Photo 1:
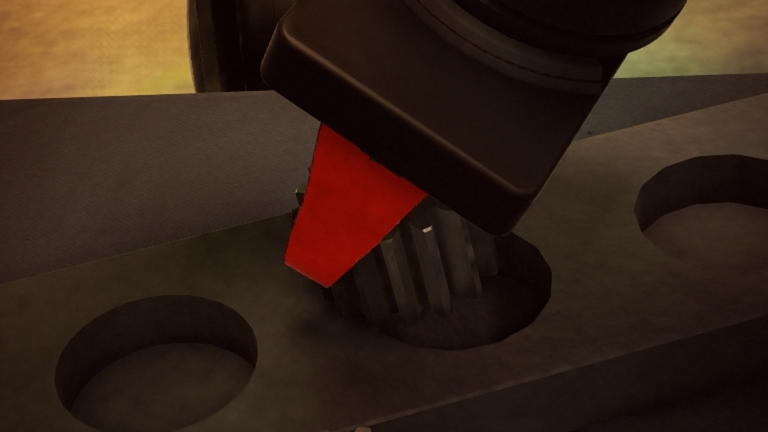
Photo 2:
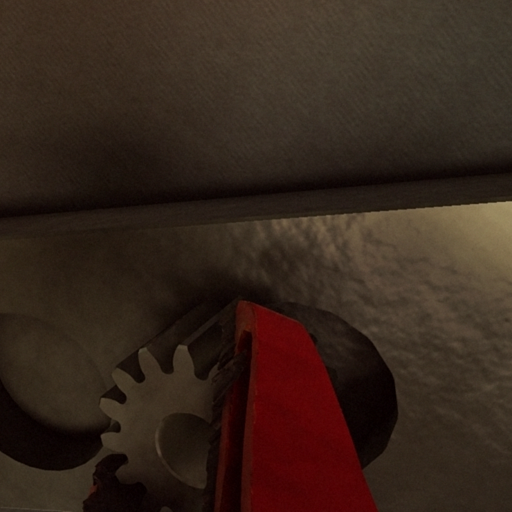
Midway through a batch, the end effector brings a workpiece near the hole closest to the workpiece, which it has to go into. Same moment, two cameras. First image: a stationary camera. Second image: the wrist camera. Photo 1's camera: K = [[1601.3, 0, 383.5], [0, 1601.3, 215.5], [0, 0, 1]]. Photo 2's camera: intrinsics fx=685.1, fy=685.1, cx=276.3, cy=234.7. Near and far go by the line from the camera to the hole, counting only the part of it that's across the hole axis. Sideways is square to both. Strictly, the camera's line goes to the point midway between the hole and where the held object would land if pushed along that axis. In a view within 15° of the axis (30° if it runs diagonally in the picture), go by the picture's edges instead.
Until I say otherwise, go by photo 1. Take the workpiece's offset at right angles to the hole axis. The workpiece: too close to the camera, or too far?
Too far
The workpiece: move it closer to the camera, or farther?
Closer
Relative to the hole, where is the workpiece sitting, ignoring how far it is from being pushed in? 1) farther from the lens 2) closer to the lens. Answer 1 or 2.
1
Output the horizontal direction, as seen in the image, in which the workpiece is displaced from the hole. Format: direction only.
left
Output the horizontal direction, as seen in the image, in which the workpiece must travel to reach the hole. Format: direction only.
right
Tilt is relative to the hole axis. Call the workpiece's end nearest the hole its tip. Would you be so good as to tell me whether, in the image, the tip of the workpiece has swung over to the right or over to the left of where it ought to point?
It has swung 7° over to the right.
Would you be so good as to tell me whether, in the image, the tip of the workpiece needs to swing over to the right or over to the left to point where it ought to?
It needs to swing 7° over to the left.
